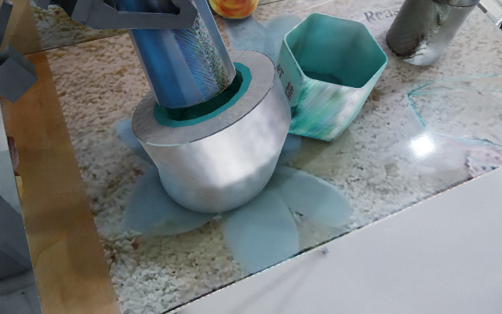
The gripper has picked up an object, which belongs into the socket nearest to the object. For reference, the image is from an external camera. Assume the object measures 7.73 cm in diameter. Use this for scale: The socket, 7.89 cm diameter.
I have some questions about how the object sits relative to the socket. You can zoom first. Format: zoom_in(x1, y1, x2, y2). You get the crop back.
zoom_in(90, 0, 290, 200)
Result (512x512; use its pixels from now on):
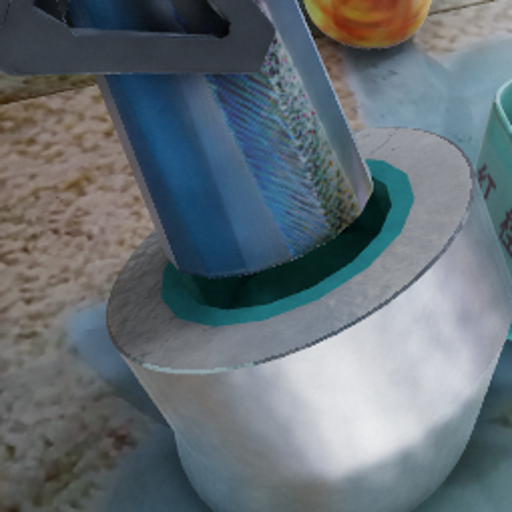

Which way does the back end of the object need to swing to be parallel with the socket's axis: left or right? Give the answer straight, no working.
left

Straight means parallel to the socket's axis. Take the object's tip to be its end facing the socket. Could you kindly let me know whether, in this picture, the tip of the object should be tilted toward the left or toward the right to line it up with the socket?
The tip should be tilted toward the right.

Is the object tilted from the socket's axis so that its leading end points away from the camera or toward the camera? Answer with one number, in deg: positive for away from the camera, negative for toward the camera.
-1

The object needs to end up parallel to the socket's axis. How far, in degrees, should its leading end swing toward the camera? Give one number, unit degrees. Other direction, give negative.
-1

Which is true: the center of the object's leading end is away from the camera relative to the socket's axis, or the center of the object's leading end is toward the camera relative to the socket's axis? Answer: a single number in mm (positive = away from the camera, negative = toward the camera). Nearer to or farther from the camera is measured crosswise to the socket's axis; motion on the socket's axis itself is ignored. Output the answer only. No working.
10

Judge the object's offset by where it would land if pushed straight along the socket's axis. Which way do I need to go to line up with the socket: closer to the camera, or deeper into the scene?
Closer to the camera.

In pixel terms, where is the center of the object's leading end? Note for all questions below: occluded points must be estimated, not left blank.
(269, 215)

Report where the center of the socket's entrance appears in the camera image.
(284, 235)

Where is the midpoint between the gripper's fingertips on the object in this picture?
(223, 37)

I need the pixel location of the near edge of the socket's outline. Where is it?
(311, 287)

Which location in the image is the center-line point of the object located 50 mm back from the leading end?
(215, 85)

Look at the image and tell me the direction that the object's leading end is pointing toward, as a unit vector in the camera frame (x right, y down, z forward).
[0.27, 0.74, 0.61]

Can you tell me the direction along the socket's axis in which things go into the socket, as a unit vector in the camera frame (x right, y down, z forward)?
[0.33, 0.71, 0.63]

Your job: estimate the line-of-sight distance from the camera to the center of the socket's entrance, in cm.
36.8 cm

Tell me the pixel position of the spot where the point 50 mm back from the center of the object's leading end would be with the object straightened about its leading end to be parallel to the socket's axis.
(206, 90)

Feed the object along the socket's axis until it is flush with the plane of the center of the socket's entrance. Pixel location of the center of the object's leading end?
(274, 225)
